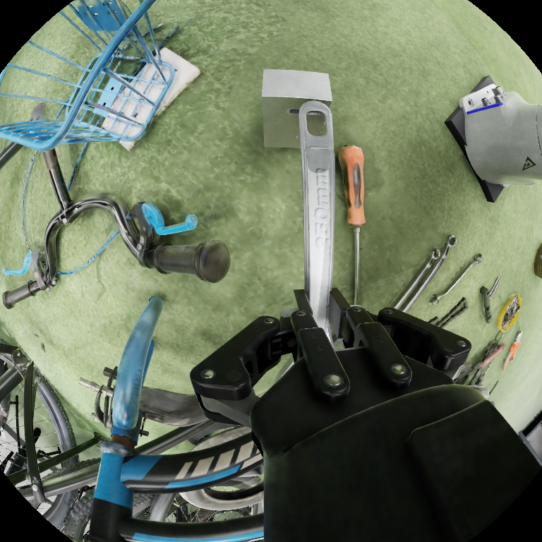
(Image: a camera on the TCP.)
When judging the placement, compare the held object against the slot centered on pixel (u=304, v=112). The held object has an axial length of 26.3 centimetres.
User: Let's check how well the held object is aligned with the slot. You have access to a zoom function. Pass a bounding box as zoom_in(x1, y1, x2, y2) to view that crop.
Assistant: zoom_in(230, 40, 410, 220)
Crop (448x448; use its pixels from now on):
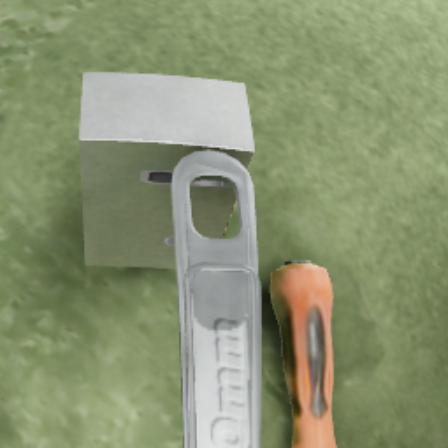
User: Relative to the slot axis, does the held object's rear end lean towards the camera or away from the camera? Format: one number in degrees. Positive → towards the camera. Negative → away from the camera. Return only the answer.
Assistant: -11
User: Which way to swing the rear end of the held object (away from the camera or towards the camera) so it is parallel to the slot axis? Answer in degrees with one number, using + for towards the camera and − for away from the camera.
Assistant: 11
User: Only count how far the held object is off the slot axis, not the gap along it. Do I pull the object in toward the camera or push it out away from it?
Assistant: Push it out away from the camera, 22 mm.
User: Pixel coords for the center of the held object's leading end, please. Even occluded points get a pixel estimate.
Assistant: [209, 152]
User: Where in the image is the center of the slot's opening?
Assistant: [186, 179]
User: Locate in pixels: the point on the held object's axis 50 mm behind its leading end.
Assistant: [217, 302]
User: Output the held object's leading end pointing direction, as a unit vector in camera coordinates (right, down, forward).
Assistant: [-0.01, -0.98, -0.20]
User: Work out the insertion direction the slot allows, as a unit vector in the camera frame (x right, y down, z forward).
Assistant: [0.02, -1.00, 0.00]
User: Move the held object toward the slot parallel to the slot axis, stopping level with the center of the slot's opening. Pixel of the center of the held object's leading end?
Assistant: [208, 137]
